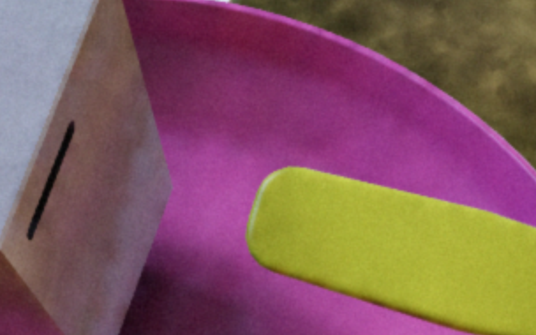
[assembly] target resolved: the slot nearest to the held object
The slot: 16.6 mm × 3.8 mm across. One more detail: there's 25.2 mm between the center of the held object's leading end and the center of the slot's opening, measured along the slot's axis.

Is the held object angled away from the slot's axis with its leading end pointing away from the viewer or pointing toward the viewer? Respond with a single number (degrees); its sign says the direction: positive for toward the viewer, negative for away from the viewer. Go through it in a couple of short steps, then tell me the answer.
If it were straight, the held object would be seen about 83° from end-on
It's seen about 83° from end-on
Its tail end leans 83 - 83 = 0°
Answer: 0
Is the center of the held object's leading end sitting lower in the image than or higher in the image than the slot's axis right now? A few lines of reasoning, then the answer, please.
Leading end at [251, 209], slot at [51, 180]
Gap along the axis ≈ 25.2 mm
Pushed straight in, it lands at [73, 151]
Its miss has a component of 33.6 px toward the top of the picture
Scale that way ≈ 7.61 px/mm
Offset = 33.6 / 7.61 = 4.4 mm
Answer: Higher
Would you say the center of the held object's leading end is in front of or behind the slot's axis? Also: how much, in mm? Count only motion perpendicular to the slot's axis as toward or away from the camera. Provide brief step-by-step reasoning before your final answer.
Leading end at [251, 209], slot at [51, 180]
Gap along the axis ≈ 25.2 mm
Pushed straight in, it lands at [73, 151]
Its miss has a component of 12.4 px away from the viewer
Scale that way ≈ 1.87 px/mm
Offset = 12.4 / 1.87 = 6.6 mm
Answer: 6.6 mm behind
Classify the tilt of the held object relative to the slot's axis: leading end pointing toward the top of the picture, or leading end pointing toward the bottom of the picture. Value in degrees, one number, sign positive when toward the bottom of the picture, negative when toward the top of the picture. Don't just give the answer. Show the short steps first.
Leading end at [251, 209]
30 mm back along its center line: [476, 273]
If it were straight, that would be at [474, 280]
The difference has a component of 7.0 px toward the top of the picture
At about 7.84 px/mm, that's 7.0 / 7.84 = 0.9 mm
Its tail end leans asin(0.9 / 30) = 2° that way, so its leading end points toward the bottom of the picture
Answer: 2
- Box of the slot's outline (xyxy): [25, 117, 75, 242]
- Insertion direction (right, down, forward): [-0.94, -0.31, 0.16]
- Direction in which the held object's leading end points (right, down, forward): [-0.95, -0.28, 0.16]
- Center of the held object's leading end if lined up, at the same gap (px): [235, 239]
